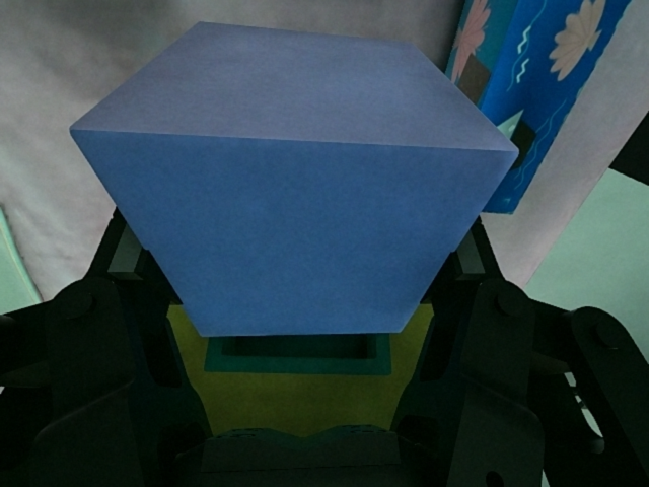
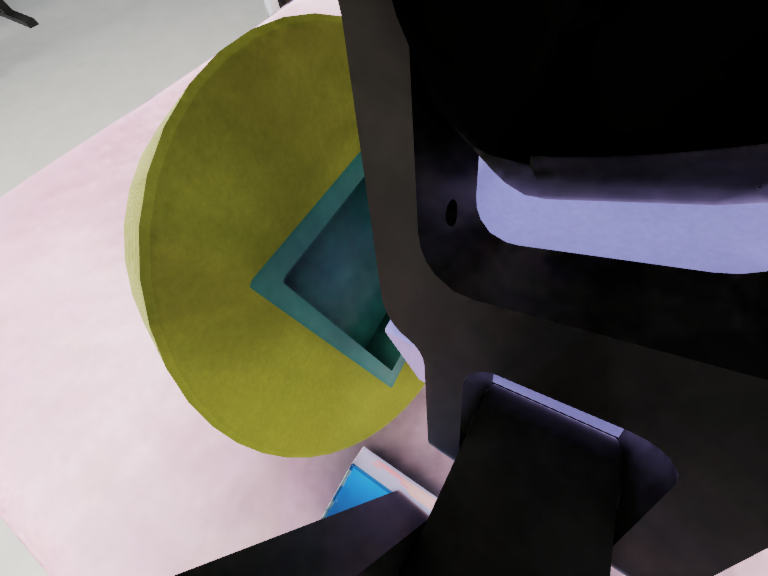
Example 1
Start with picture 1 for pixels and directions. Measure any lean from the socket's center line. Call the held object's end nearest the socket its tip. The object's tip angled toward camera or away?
toward
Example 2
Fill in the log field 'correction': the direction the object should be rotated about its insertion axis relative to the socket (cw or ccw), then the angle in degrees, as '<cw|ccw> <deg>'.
cw 3
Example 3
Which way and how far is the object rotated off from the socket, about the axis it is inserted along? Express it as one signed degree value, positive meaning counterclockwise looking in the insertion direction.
+3°
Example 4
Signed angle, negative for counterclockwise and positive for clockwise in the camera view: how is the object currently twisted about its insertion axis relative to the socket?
-3°
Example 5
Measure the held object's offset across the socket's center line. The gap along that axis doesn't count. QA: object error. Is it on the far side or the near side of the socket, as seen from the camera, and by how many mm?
Far side, 4 mm
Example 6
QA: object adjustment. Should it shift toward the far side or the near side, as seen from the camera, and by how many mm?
Near side, 4 mm
